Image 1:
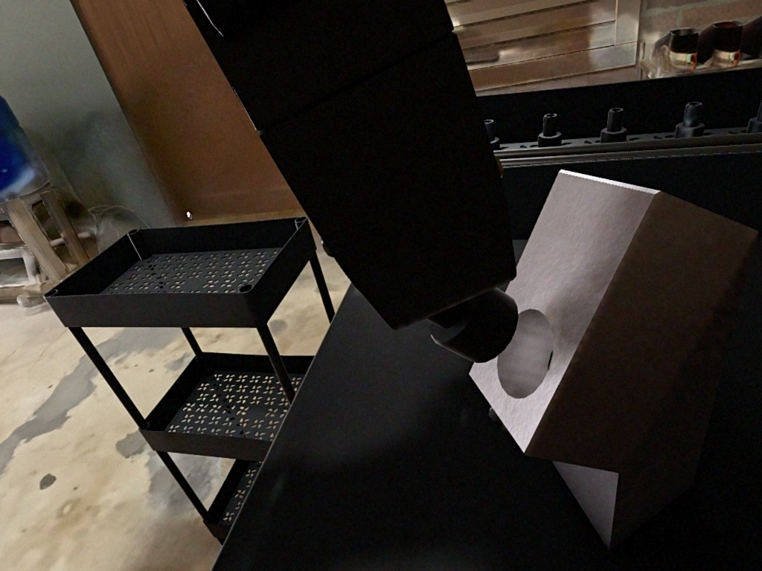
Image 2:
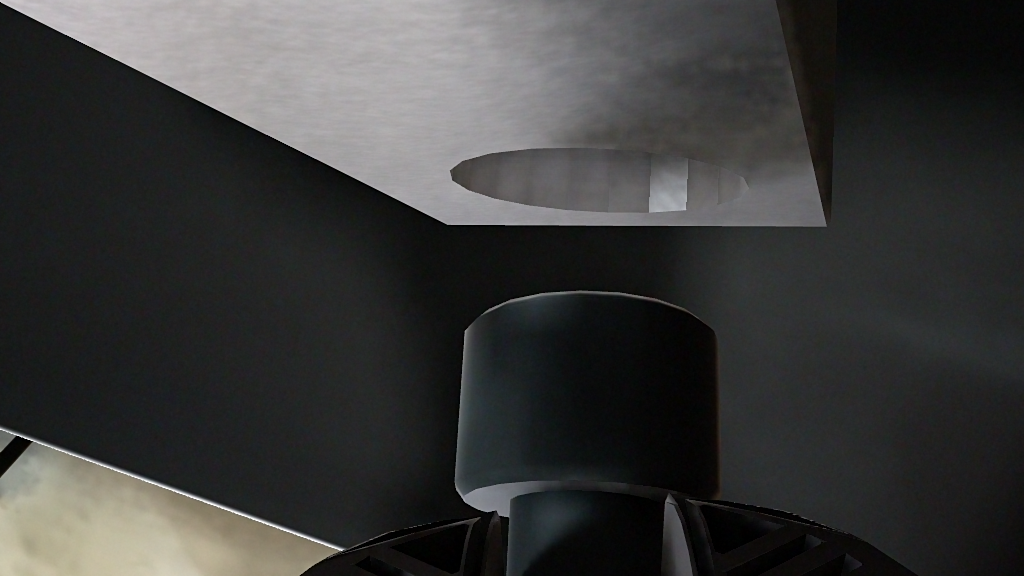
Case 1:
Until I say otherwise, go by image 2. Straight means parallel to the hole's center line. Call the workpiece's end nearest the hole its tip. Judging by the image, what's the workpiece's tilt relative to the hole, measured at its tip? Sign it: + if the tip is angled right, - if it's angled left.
-2°
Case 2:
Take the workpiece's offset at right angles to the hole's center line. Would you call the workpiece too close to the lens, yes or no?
Yes
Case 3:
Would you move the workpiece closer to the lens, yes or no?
No
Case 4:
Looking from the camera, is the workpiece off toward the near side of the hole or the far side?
Near side
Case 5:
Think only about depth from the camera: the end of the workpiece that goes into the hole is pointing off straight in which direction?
Away from the camera
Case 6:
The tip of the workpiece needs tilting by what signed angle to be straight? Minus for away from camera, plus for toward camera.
+15°
